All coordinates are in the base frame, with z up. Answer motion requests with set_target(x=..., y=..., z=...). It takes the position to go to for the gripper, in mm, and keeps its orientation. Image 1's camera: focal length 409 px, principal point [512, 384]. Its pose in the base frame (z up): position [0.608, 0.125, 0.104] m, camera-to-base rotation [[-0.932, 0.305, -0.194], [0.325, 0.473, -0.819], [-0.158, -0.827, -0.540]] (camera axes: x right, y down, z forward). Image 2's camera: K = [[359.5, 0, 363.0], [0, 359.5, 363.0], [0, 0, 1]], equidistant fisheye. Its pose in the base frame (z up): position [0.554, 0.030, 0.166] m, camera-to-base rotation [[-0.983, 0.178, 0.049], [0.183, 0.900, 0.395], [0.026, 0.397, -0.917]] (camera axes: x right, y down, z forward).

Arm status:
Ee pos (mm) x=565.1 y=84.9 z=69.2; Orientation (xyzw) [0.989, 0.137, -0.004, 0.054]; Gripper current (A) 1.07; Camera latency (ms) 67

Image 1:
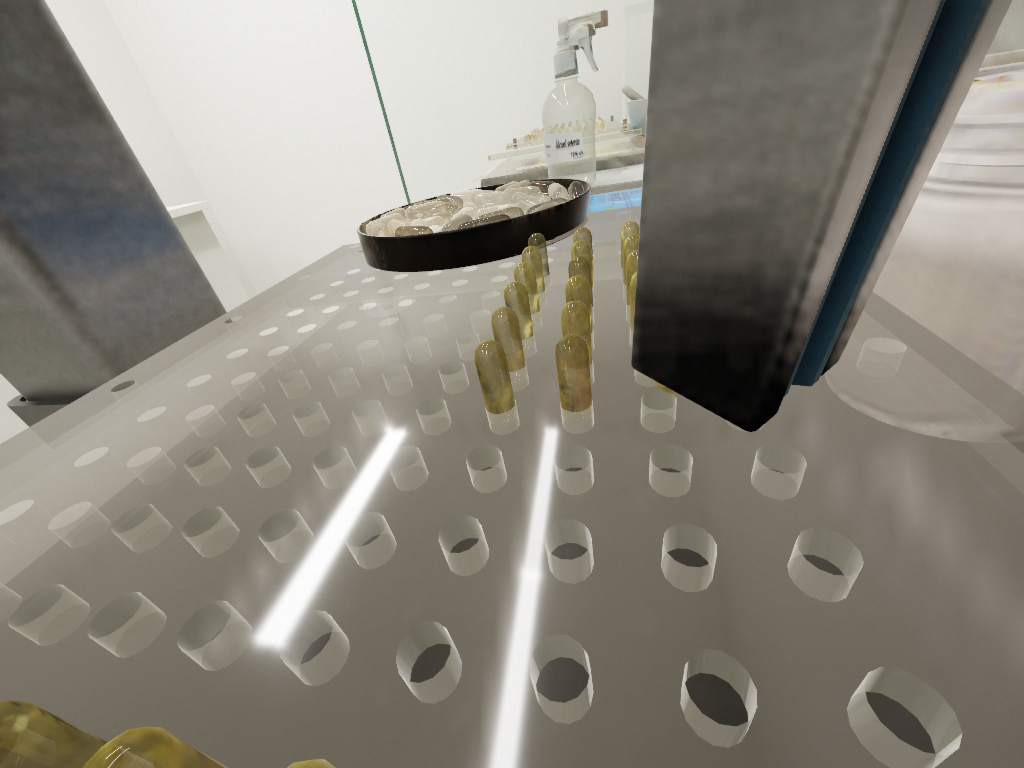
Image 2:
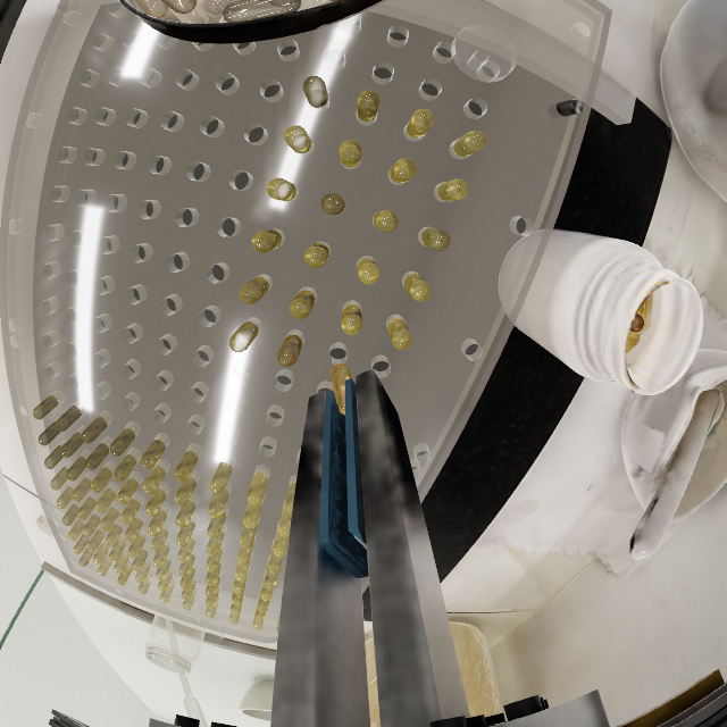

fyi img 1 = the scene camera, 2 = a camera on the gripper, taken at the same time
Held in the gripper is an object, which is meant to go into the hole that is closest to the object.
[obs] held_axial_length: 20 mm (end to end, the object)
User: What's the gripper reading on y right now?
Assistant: 84.9
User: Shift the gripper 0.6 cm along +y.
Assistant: set_target(x=565.1, y=90.9, z=69.2)
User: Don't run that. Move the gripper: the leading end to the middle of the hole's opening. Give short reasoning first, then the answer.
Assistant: Now at x=565.1 y=84.9 z=69.2
Move by x=0.0 y=-1.7 z=-3.9
x: 565.1 + 0.0 = 565.1
y: 84.9 - 1.7 = 83.2
z: 69.2 - 3.9 = 65.3
Final answer: set_target(x=565.1, y=83.2, z=65.3)
